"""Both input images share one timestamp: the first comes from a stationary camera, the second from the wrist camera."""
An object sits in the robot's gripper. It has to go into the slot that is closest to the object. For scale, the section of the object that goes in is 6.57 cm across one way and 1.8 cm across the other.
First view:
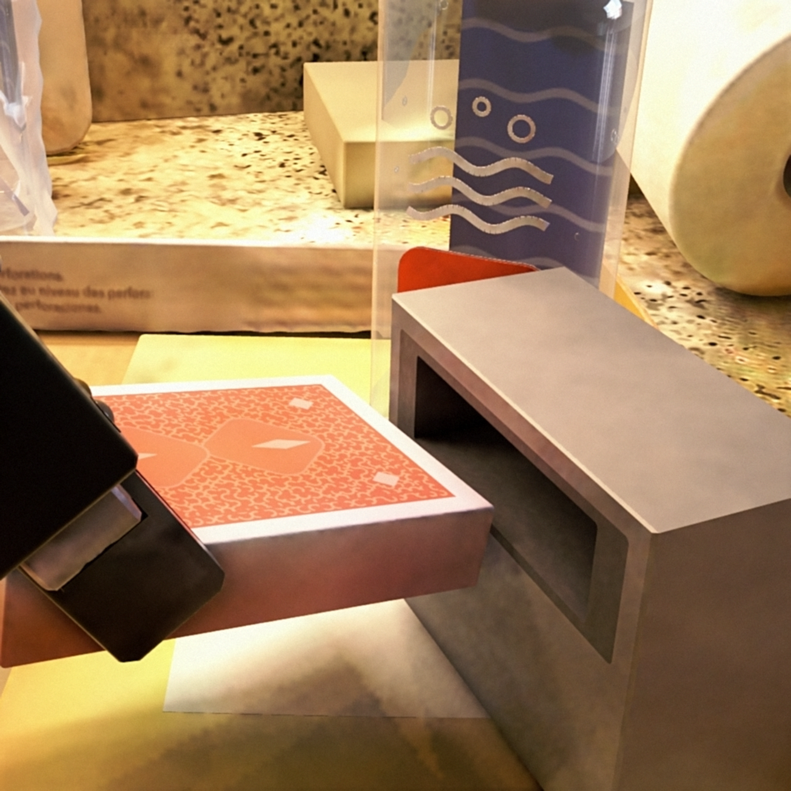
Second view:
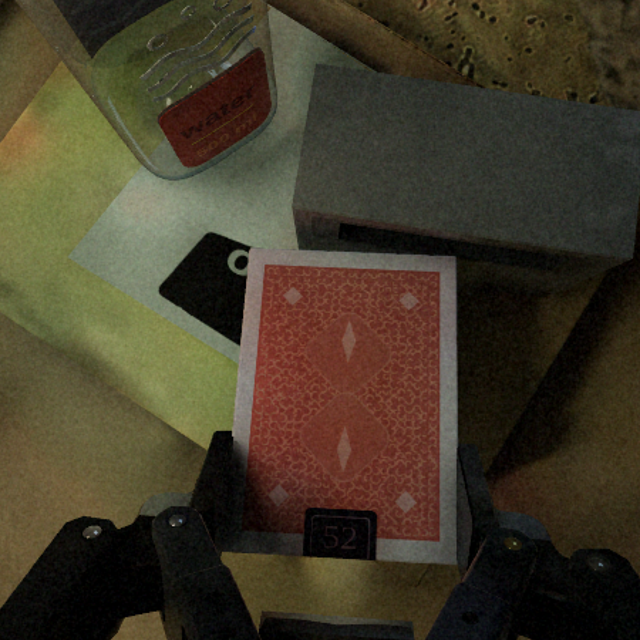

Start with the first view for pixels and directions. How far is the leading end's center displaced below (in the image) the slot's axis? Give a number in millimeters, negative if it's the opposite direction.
-5.0
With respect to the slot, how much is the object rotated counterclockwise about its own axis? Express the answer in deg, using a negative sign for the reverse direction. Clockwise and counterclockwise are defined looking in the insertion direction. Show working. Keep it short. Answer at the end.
Across its leading end, its midline runs from (391, 507) to (406, 432)
Matched to the slot, that would run from (391, 507) to (407, 433)
So it's rolled about 2° counterclockwise
So: 2
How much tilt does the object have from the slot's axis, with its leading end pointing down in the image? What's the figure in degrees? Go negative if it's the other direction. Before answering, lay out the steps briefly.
Leading end at (399, 470)
50 mm back along its center line: (179, 494)
If it were straight, that would be at (169, 521)
The difference has a component of 23.2 px up in the image
At about 5.17 px/mm, that's 23.2 / 5.17 = 4.5 mm
Its back end leans asin(4.5 / 50) = 5° that way, so its leading end points down in the image
So: 5
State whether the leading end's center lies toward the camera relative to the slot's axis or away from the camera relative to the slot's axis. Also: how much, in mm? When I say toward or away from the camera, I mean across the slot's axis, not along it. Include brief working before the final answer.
The first view: leading end at (399, 470), slot at (492, 475)
The second view: leading end at (351, 261), slot at (448, 247)
Let g be the gap along the axis, d the offset away from the first view's camera, and s the offset downward in the first view
s ≈ -5.0 mm
In the first view it looks 19.2 mm out along the axis: 0.9 g + 0.44 d + 0.01 s = 19.2
In the second view it looks -30.4 mm across the axis (right is positive): -0.9 d + 0.45 s = -30.4
Solving: g = 6.1 mm, d = 31.3 mm
So: 31.3 mm away
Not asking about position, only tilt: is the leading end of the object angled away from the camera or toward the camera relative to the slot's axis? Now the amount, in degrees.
11° away
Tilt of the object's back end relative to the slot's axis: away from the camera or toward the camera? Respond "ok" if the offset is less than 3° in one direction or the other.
toward
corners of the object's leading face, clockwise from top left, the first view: (332, 371), (497, 506), (478, 587), (320, 441)
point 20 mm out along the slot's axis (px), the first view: (397, 497)
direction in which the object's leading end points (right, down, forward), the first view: [0.84, -0.06, 0.54]
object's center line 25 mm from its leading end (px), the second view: (348, 334)
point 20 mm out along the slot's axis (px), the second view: (439, 311)
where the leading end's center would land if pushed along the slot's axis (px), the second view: (354, 243)
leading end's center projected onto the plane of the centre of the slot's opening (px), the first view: (424, 465)
